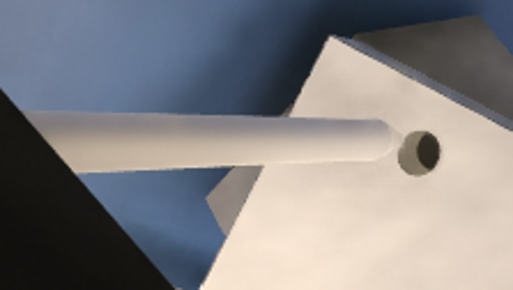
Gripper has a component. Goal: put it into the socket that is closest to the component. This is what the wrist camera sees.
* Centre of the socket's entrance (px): x=418, y=153
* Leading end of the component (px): x=397, y=139
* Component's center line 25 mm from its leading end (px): x=330, y=139
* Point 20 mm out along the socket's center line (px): x=397, y=157
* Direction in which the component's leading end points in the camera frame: [0.50, 0.10, 0.86]
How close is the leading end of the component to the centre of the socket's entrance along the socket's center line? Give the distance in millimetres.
Unclear when looking along the axis: about 0 to 19 mm. A side view would help.
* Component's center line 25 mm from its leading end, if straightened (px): x=366, y=143
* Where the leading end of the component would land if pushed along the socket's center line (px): x=405, y=138
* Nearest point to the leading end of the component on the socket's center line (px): x=411, y=154
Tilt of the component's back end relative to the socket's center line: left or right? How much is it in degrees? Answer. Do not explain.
12° left
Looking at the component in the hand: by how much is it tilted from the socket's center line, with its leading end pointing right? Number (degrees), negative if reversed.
12
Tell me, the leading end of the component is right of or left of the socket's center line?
Left
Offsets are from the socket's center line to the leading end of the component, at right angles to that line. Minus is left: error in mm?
-2 mm
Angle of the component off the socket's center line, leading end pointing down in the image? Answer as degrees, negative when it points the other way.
1
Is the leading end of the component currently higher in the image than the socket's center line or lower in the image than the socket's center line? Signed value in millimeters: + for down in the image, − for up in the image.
-2
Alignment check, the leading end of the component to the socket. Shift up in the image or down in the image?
Down
